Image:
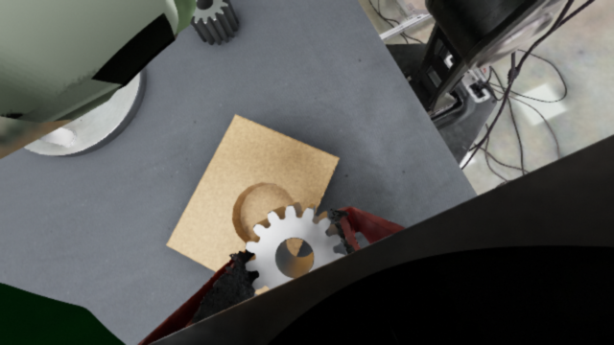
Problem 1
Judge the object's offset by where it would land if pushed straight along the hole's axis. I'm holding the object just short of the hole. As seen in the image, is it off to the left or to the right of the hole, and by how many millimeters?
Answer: To the right, 29 mm
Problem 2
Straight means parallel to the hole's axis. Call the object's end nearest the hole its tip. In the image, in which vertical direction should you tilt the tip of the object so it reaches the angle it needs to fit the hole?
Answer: Down
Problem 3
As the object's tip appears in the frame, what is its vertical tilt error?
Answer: Tip tilted up
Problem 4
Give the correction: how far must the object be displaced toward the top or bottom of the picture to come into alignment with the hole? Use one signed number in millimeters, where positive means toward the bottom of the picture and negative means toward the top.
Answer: -13 mm
